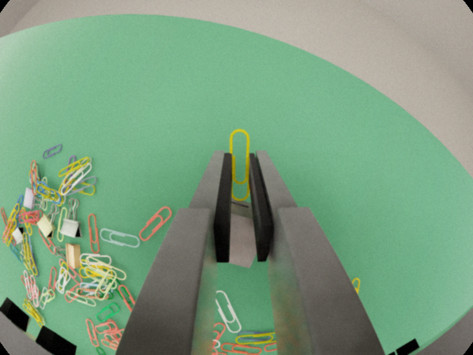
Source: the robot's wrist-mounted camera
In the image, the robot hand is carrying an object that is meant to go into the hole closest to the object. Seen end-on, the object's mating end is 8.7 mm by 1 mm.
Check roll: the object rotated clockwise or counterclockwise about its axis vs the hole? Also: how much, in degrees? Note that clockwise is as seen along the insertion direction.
5 deg counterclockwise

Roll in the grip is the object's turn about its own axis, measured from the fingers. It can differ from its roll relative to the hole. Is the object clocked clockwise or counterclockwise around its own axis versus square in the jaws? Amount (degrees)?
3 deg clockwise

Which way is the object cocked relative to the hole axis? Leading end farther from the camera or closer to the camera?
Farther

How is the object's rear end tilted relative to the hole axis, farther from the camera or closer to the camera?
Closer

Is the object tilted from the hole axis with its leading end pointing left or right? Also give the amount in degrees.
13 deg right

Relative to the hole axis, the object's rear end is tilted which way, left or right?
Left

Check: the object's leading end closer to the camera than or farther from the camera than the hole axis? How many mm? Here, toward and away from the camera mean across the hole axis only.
1 mm farther

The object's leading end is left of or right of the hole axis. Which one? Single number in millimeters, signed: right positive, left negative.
0

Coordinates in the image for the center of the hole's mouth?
x=239, y=204

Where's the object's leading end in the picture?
x=239, y=201

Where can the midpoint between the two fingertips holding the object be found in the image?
x=240, y=166

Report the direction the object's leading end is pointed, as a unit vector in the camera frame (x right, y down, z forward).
[-0.01, 0.89, 0.46]

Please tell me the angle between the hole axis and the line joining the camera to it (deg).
62

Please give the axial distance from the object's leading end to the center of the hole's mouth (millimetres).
1

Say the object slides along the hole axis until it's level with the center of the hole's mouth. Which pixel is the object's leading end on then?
x=238, y=203

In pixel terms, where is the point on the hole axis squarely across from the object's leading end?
x=240, y=201

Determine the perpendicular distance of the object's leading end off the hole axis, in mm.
1
